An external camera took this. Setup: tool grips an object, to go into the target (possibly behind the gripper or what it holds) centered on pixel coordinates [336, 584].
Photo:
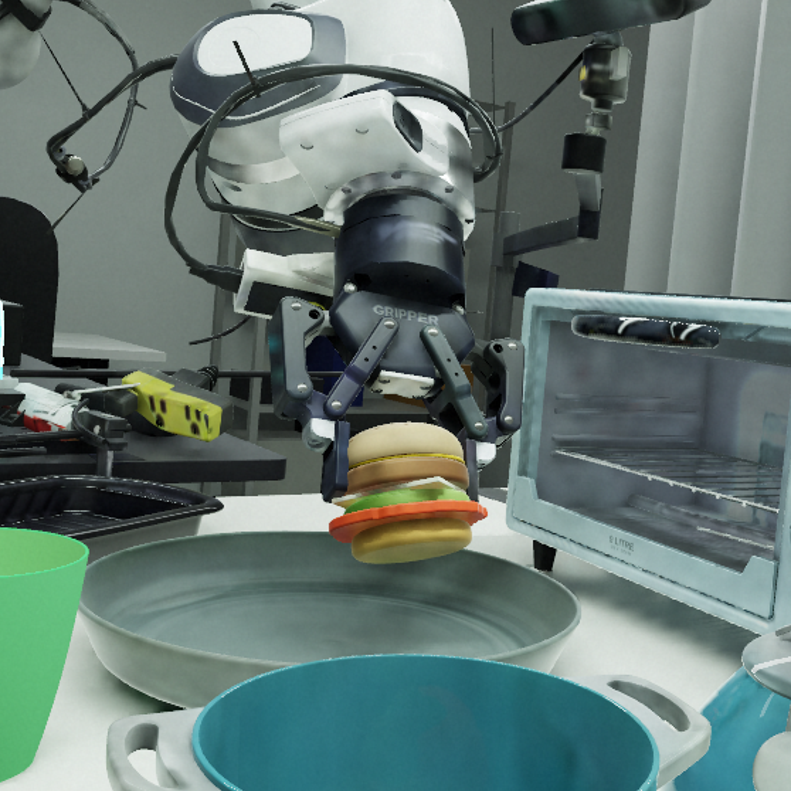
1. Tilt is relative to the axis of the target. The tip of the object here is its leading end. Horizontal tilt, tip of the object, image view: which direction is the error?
Right
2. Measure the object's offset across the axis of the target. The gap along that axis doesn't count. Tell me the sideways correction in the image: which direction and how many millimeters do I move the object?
Left, 37 mm
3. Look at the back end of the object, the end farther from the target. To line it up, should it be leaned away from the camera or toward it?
Toward it
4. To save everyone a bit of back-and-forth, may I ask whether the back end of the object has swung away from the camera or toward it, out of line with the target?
Away
